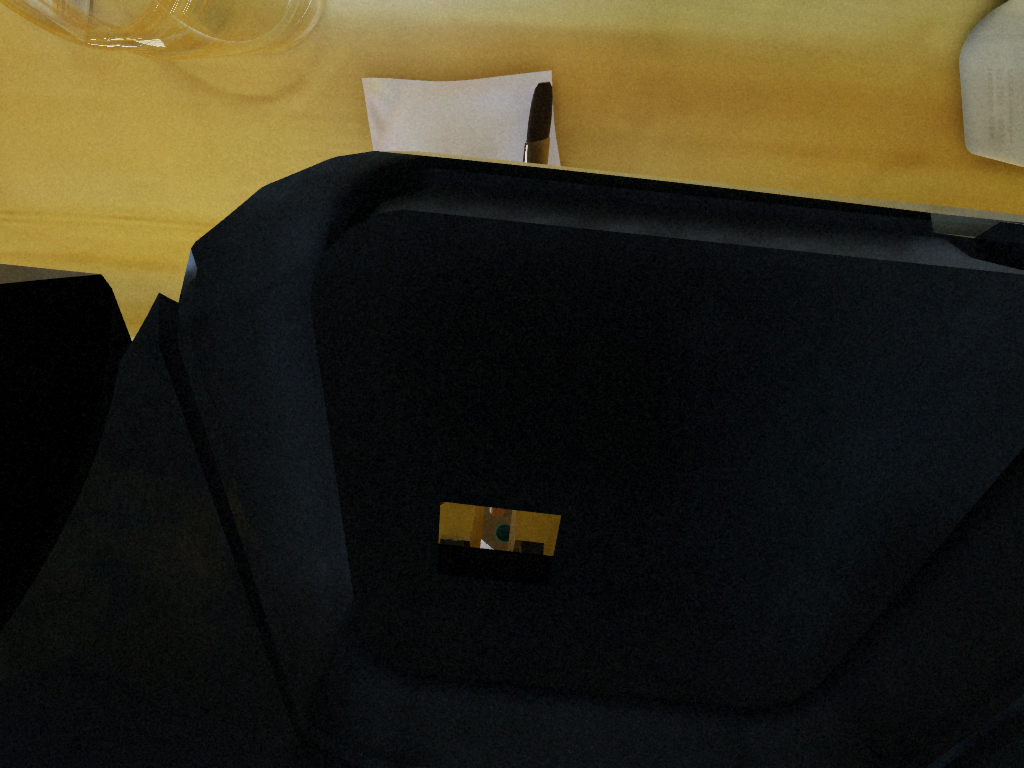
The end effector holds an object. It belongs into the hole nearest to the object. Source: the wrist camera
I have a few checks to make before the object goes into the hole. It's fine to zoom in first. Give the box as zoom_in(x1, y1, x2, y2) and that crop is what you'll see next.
zoom_in(430, 490, 530, 590)
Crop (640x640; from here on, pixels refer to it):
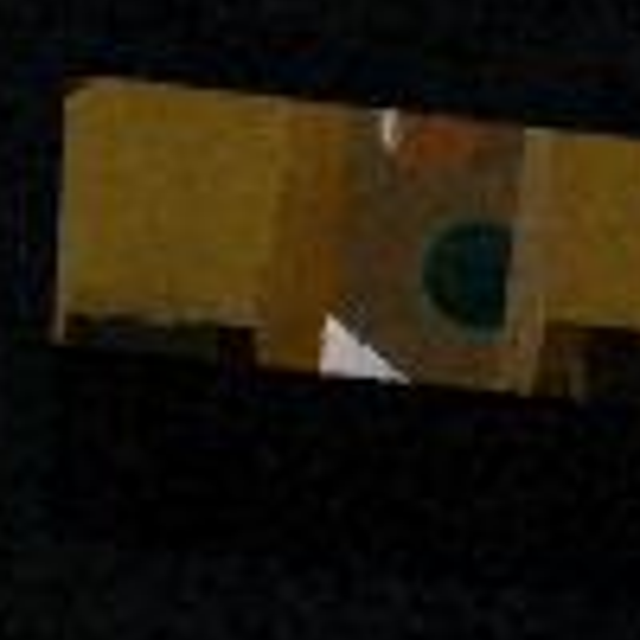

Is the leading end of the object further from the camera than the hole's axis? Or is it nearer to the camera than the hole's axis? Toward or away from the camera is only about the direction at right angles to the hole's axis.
Further
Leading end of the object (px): (428, 131)
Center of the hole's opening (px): (481, 274)
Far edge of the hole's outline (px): (487, 221)
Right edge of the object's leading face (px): (478, 138)
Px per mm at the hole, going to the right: 14.2
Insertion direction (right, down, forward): [-0.08, 0.76, 0.64]
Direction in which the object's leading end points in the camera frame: [-0.08, 0.68, 0.73]
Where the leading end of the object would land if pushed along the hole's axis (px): (416, 242)
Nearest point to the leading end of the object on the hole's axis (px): (496, 164)
